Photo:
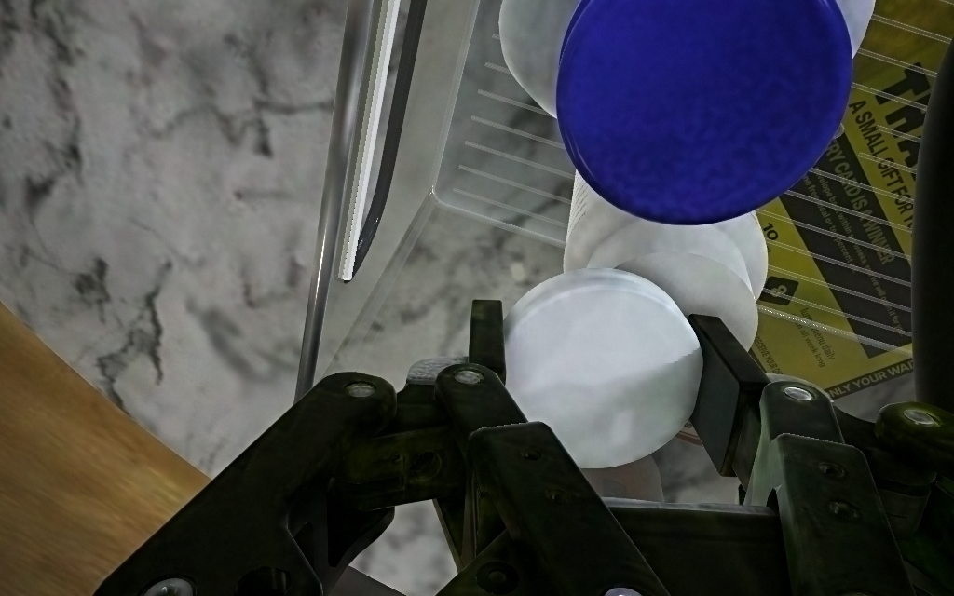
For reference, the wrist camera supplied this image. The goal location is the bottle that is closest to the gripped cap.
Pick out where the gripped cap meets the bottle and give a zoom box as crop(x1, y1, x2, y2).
crop(350, 0, 870, 520)
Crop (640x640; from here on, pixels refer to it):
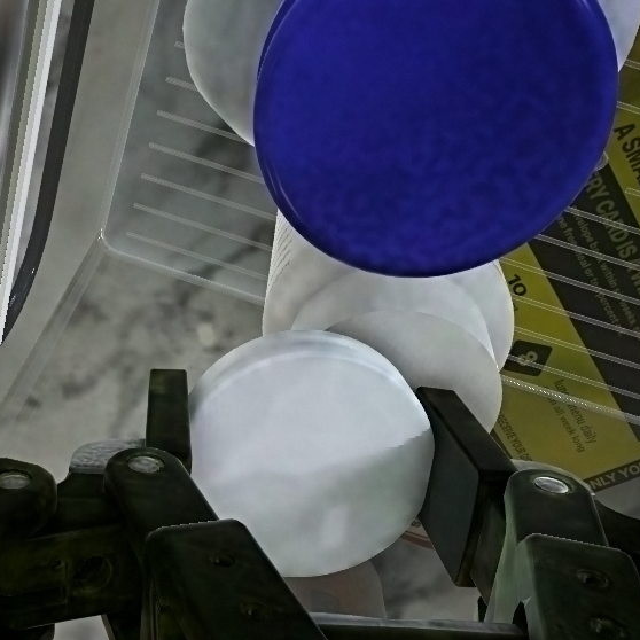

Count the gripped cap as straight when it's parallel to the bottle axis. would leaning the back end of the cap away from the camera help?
yes

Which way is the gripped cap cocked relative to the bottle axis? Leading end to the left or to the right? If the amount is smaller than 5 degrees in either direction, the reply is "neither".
left

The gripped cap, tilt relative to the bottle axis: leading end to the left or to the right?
left

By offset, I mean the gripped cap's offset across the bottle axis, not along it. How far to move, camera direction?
3.6 mm toward the camera.

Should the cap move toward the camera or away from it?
toward

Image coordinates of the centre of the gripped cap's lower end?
(296, 442)

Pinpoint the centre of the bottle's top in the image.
(390, 401)

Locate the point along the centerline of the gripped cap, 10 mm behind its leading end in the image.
(304, 468)

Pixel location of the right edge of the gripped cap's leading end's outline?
(419, 432)

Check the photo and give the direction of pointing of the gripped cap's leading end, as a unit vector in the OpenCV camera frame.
[0.00, -0.39, 0.92]

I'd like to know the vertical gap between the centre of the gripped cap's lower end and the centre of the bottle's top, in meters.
0.0084

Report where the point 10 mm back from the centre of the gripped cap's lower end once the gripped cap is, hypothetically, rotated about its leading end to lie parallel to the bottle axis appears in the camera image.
(294, 477)

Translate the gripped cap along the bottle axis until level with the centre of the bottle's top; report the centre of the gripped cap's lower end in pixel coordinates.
(298, 416)
